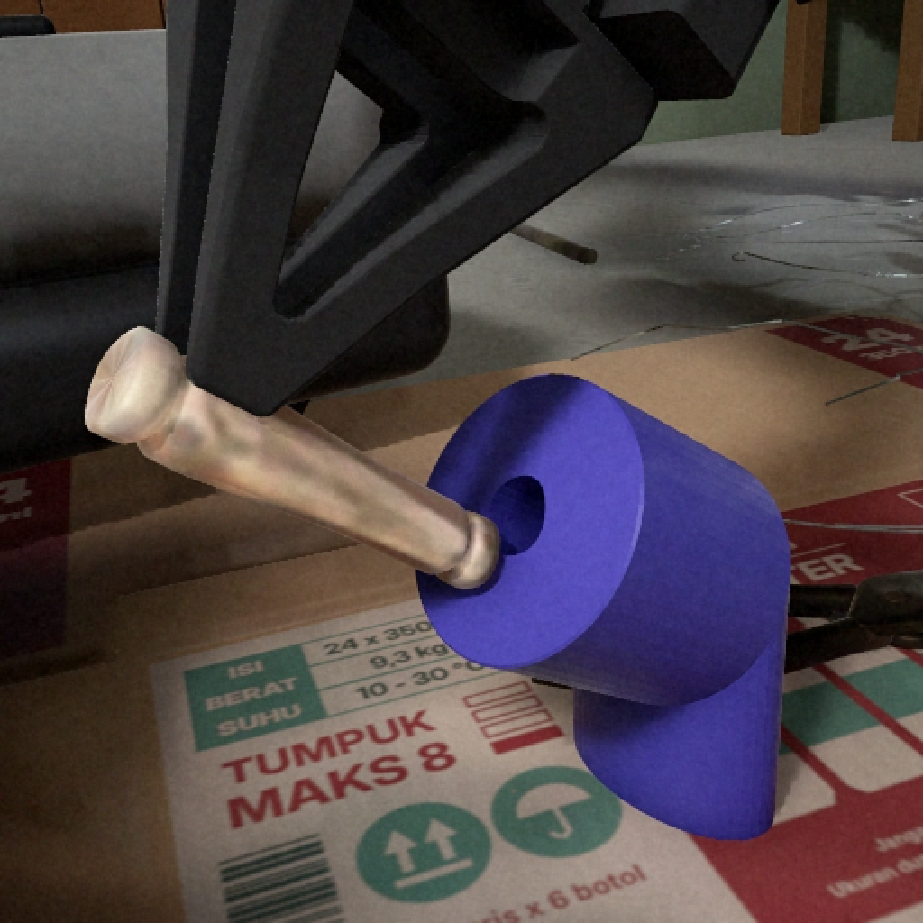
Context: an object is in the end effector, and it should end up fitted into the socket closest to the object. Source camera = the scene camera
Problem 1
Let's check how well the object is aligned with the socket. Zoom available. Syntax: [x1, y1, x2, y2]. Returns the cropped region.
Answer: [180, 270, 610, 700]
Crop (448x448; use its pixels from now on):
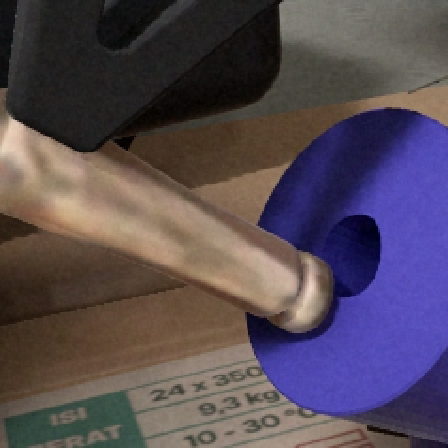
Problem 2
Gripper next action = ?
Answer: Swing the object's back end 6 degrees down in the image, pivoting on its leading end. Move the object 10.1 mm up in the image and 5.0 mm toward the camera. Then guide it straight in.
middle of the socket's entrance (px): (350, 255)
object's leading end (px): (307, 296)
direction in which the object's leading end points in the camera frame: [0.65, 0.38, 0.66]
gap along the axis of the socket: 2.2 mm
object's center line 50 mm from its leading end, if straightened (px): (92, 224)
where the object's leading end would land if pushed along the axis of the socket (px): (315, 299)
